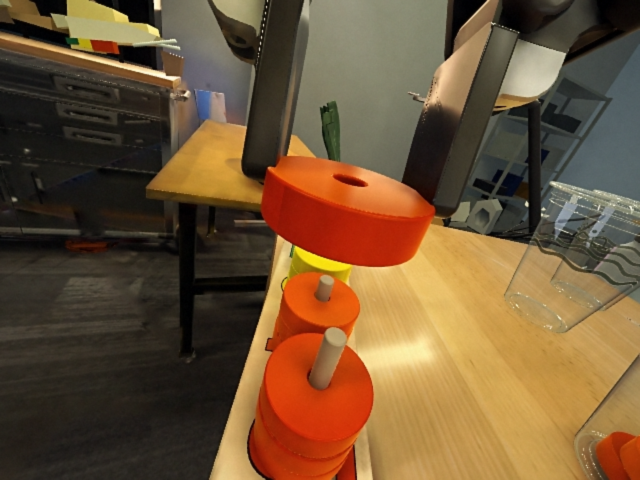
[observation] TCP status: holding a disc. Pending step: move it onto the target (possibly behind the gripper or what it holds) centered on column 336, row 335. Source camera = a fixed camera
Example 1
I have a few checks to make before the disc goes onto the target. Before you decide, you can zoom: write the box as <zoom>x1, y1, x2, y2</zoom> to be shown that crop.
<zoom>190, 120, 450, 380</zoom>
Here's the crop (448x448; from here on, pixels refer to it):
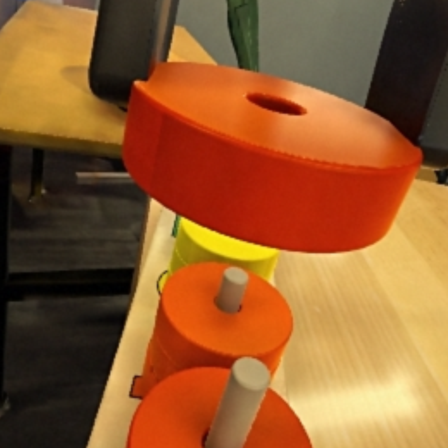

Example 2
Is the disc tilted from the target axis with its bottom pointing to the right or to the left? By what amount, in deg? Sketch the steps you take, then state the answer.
Bottom at (257, 176)
10 mm back along its center line: (278, 106)
If it were straight, that would be at (279, 106)
The difference has a component of 0.5 px to the left
At about 7.86 px/mm, that's 0.5 / 7.86 = 0.1 mm
Its tail end leans asin(0.1 / 10) = 1° that way, so its bottom points to the right
So: 1 degree right

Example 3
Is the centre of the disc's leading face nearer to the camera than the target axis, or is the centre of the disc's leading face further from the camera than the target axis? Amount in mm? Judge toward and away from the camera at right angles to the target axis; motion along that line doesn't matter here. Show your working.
Bottom at (257, 176), target at (252, 371)
Gap along the axis ≈ 34.0 mm
Pushed straight on, it lands at (203, 351)
Its miss has a component of 1.3 px further from the camera
Scale that way ≈ 4.38 px/mm
Offset = 1.3 / 4.38 = 0.3 mm
So: 0.3 mm further

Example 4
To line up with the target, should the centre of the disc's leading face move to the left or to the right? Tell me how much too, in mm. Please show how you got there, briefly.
Bottom at (257, 176), target at (252, 371)
Gap along the axis ≈ 34.0 mm
Pushed straight on, it lands at (203, 351)
Its miss has a component of 52.6 px to the left
Scale that way ≈ 5.9 px/mm
Offset = 52.6 / 5.9 = 8.9 mm
So: 8.9 mm right

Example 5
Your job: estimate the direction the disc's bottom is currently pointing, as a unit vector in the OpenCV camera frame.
[-0.23, 0.86, 0.46]

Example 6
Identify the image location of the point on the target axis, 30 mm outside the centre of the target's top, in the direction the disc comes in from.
(310, 223)
